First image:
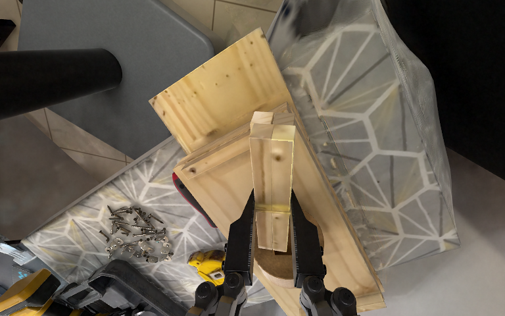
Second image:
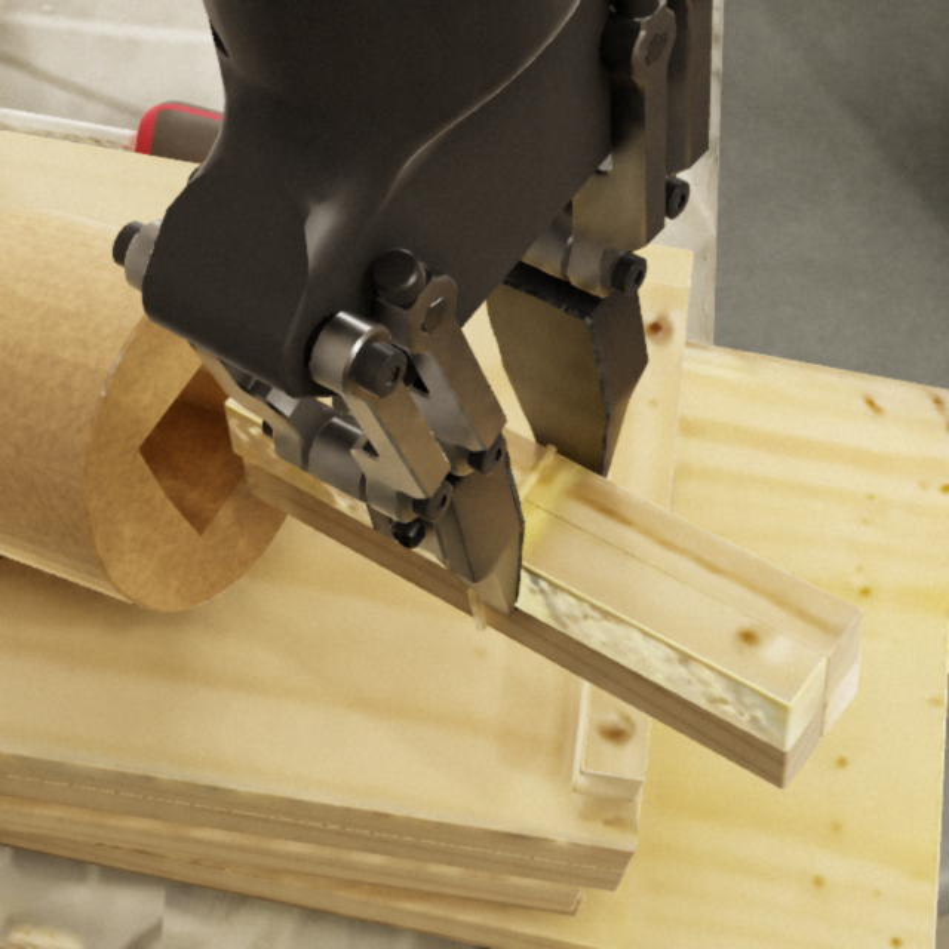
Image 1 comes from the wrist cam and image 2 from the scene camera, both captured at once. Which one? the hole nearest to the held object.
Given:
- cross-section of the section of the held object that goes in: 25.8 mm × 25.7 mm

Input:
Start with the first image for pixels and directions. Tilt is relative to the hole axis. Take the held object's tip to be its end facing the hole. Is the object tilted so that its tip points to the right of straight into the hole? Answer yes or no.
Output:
no

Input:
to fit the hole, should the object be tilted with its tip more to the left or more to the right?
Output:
right

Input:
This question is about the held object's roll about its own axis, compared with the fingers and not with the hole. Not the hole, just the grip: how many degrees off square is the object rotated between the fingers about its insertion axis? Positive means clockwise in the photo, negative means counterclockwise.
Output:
8°

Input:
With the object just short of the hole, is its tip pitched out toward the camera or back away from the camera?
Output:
Out toward the camera

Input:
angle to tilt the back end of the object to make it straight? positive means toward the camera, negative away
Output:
+10°

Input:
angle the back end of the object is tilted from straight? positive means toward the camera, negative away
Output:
-10°

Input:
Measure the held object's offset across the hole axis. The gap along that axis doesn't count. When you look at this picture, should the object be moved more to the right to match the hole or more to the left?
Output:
right

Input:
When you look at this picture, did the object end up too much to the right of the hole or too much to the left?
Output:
left

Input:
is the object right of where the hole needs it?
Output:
no

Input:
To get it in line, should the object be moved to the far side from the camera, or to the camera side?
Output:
To the camera side, 1.7 mm.

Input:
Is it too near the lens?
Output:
No

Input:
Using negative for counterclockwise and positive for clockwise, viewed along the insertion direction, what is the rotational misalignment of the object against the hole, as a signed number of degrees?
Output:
+7°

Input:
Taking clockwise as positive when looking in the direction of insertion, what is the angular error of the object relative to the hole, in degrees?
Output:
7°
